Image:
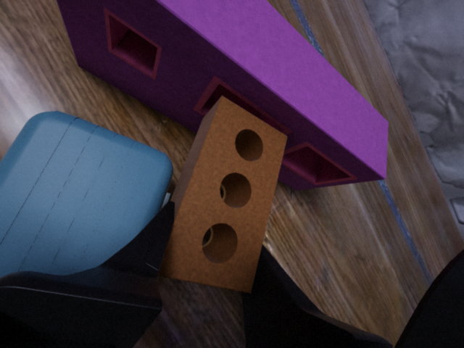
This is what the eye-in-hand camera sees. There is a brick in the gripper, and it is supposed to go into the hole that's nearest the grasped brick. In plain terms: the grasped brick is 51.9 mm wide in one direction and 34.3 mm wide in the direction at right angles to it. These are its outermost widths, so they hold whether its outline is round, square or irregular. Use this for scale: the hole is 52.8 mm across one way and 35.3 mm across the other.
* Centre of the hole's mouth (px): [240, 120]
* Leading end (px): [243, 126]
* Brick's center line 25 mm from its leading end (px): [233, 158]
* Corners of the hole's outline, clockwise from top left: [219, 83], [284, 129], [255, 145], [199, 110]
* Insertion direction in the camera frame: [0.31, -0.89, 0.34]
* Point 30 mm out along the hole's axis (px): [227, 155]
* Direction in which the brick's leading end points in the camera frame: [0.28, -0.91, 0.29]
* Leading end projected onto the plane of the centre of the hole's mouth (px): [245, 121]
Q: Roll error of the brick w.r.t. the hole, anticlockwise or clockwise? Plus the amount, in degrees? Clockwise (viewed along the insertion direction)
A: 0°
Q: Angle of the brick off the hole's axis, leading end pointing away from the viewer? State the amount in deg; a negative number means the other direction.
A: -3
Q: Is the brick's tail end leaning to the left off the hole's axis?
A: No
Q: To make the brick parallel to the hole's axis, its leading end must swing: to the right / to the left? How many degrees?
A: Right, 2°
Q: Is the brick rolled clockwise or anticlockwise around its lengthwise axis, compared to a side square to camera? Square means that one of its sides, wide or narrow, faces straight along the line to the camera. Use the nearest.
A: Clockwise
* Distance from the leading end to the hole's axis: 4.0 mm
